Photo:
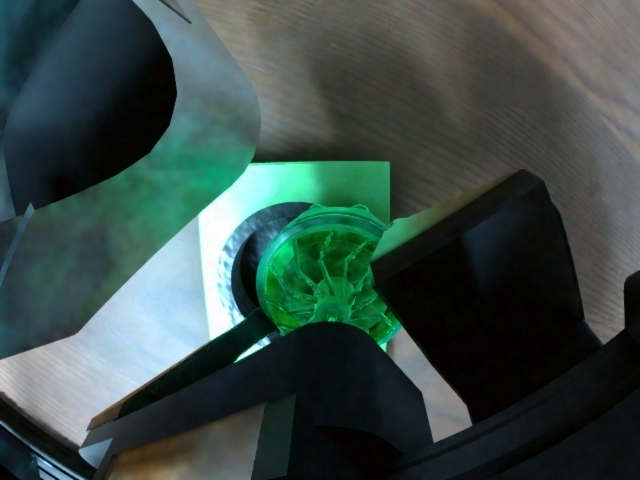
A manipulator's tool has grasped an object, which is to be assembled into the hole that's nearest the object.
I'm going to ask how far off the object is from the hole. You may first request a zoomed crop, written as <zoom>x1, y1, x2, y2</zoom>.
<zoom>170, 110, 490, 430</zoom>
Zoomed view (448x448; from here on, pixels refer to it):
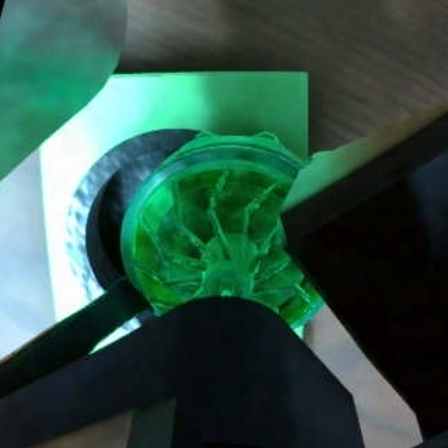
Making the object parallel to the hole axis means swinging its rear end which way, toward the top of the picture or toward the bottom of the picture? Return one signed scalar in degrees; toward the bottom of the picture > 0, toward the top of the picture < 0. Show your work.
Leading end at (236, 217)
30 mm back along its center line: (228, 278)
If it were straight, that would be at (254, 250)
The difference has a component of 29.6 px toward the bottom of the picture
At about 4.62 px/mm, that's 29.6 / 4.62 = 6.4 mm
Its rear end leans asin(6.4 / 30) = 12° that way, so its leading end points toward the top of the picture
=> -12
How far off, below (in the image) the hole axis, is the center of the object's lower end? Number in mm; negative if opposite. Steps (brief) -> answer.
Leading end at (236, 217), hole at (176, 242)
Gap along the axis ≈ 7.3 mm
Pushed straight in, it lands at (233, 212)
Its miss has a component of 29.3 px toward the top of the picture
Scale that way ≈ 3.46 px/mm
Offset = 29.3 / 3.46 = 8.5 mm
=> -8.5
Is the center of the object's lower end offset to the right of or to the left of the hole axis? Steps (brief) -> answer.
Leading end at (236, 217), hole at (176, 242)
Gap along the axis ≈ 7.3 mm
Pushed straight in, it lands at (233, 212)
Its miss has a component of 56.7 px to the right
Scale that way ≈ 3.56 px/mm
Offset = 56.7 / 3.56 = 15.9 mm
=> Right
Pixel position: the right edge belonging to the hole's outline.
(268, 240)
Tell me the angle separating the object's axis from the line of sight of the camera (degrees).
25
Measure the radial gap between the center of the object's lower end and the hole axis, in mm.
18.0
